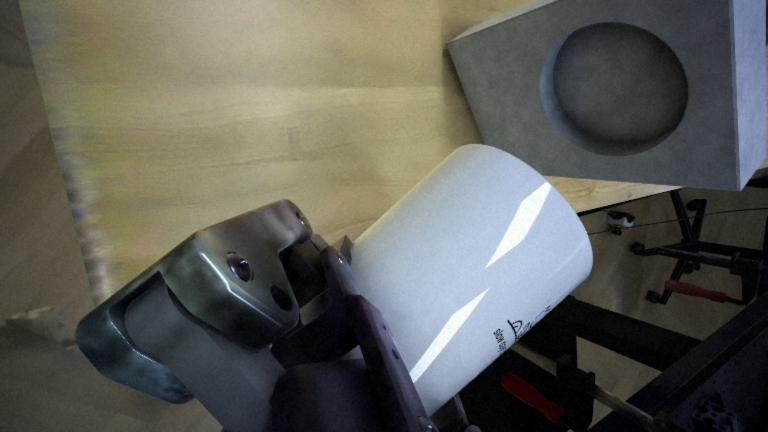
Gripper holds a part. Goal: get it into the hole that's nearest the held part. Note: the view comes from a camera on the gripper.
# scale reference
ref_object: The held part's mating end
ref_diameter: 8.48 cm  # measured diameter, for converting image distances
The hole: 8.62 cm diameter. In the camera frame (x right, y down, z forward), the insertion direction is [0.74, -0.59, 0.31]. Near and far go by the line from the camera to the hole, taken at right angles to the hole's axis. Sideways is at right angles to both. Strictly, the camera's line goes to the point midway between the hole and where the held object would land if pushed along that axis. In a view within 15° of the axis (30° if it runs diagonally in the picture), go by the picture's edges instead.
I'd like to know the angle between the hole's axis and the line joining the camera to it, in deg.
37 degrees

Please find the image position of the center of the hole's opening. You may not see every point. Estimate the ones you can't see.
(602, 96)

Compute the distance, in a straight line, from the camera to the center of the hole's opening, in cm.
26.6 cm

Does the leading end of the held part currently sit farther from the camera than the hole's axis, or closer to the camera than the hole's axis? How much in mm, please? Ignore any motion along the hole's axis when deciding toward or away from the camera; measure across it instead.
closer, 7.3 mm

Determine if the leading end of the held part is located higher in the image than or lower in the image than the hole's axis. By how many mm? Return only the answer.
lower, 14.1 mm

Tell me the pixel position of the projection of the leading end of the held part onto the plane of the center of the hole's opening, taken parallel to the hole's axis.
(630, 103)

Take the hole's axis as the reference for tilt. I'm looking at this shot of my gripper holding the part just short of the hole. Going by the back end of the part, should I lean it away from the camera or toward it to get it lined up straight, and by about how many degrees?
Toward the camera, 5°

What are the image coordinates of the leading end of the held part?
(510, 216)

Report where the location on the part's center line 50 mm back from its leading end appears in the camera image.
(436, 283)

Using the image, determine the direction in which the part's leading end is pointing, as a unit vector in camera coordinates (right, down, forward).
[0.76, -0.61, 0.22]
